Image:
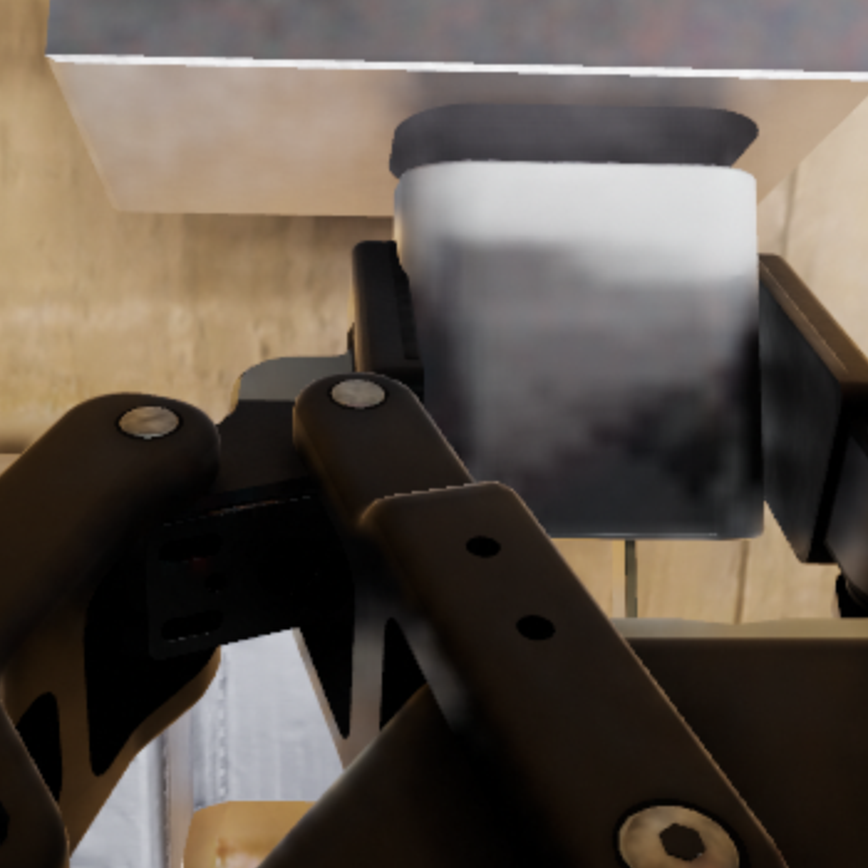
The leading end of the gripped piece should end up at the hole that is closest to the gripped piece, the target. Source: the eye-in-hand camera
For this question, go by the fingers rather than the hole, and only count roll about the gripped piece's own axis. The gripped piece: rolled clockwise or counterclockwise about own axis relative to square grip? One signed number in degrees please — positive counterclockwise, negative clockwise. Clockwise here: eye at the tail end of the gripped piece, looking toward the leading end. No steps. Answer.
-0.1

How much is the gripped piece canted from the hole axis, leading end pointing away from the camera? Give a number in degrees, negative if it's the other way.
-9.4

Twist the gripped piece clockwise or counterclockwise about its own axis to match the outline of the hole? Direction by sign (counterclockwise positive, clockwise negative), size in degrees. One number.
0.6

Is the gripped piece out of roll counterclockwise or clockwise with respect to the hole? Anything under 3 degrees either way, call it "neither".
neither

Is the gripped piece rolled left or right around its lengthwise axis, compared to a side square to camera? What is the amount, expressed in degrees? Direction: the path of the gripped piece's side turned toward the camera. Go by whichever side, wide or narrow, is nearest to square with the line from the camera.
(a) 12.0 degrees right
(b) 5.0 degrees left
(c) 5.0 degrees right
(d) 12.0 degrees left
a

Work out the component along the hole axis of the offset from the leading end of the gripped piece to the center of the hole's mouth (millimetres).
4.3 mm

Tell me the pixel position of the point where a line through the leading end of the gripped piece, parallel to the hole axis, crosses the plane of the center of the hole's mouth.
[566, 152]

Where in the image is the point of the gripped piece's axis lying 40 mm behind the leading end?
[570, 514]

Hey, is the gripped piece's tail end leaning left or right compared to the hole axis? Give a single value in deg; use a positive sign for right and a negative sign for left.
-1.9

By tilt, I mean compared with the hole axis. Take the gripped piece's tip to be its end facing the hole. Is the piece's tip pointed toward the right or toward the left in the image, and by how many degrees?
Toward the right, 1.9°

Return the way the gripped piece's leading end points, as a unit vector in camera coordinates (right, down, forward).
[0.01, -0.99, 0.12]

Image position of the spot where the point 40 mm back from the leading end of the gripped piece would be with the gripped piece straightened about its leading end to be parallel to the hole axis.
[582, 513]

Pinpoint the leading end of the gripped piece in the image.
[567, 184]

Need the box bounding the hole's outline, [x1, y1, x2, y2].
[390, 102, 758, 194]

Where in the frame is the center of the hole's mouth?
[566, 153]

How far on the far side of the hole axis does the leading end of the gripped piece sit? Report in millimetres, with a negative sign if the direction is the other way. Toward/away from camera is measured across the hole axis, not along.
-0.4

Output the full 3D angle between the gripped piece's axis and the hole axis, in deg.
9.6 degrees
